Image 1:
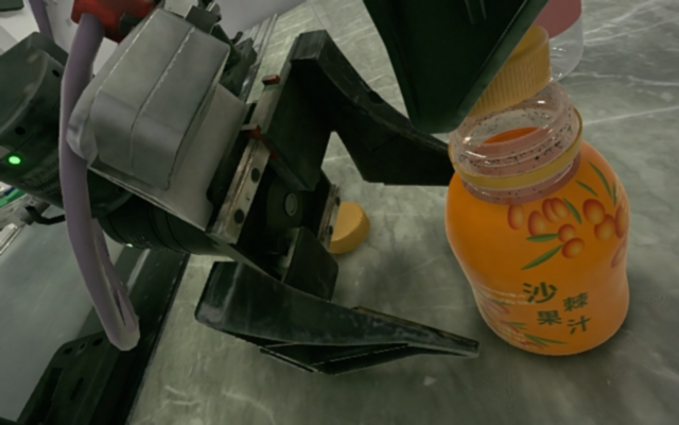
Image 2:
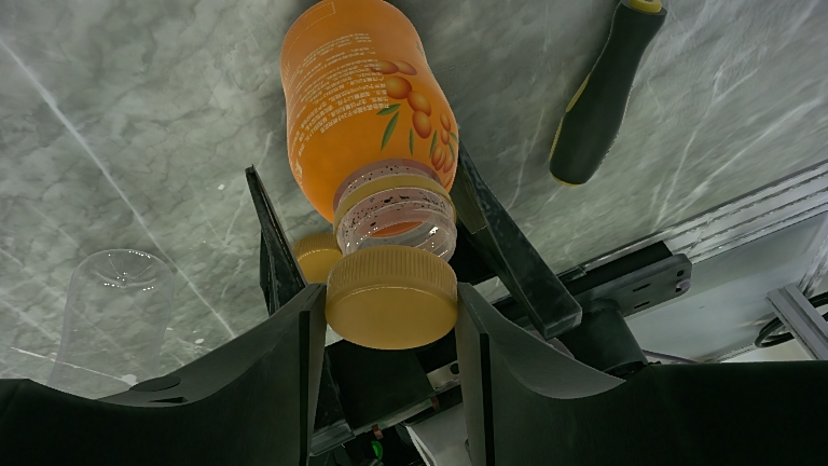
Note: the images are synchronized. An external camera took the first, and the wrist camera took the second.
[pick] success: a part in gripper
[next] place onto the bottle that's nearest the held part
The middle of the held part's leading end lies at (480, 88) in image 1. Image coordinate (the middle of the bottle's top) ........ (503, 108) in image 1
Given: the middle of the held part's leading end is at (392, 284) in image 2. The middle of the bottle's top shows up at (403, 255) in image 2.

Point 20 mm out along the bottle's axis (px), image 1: (490, 50)
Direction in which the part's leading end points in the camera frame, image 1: [0.34, 0.79, 0.51]
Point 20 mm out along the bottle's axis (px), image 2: (417, 310)
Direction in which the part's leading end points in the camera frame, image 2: [-0.02, -0.76, 0.65]
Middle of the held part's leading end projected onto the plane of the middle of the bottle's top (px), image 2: (389, 270)
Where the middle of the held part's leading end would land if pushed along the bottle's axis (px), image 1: (483, 102)
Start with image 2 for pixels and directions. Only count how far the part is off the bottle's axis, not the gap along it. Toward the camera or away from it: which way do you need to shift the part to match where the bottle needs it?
Toward
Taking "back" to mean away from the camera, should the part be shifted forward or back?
forward
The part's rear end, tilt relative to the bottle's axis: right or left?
Left
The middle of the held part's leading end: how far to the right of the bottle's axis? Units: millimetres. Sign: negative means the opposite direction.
-6
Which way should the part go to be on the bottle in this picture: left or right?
right
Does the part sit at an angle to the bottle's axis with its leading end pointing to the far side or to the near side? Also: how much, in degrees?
2.7 degrees to the far side
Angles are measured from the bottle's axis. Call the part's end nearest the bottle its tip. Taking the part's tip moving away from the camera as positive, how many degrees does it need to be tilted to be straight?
-2.7°
